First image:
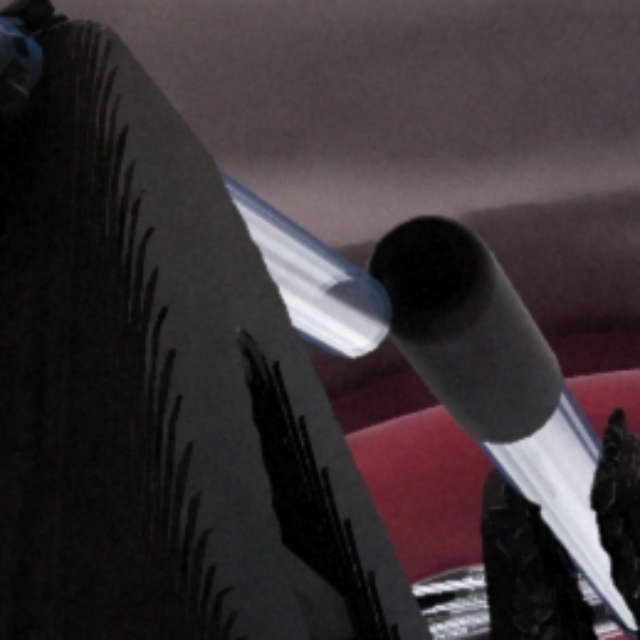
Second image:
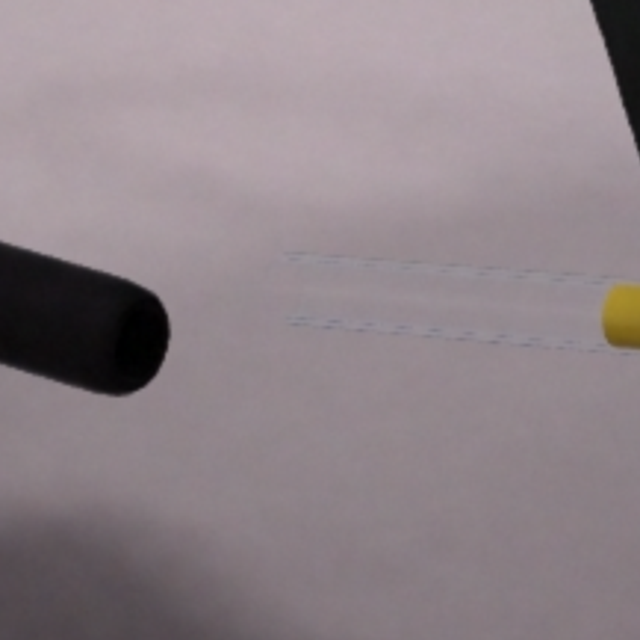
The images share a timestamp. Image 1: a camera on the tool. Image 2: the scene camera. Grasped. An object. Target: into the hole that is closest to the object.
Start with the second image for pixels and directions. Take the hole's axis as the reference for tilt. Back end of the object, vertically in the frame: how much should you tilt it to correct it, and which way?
11°, down
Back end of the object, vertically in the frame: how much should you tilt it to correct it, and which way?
11°, down
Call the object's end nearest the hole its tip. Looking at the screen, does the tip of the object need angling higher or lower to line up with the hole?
Higher
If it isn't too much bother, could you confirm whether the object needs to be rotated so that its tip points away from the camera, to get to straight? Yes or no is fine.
No
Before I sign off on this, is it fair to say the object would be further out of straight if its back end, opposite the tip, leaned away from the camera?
No
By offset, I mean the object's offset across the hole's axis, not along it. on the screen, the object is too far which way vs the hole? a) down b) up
b
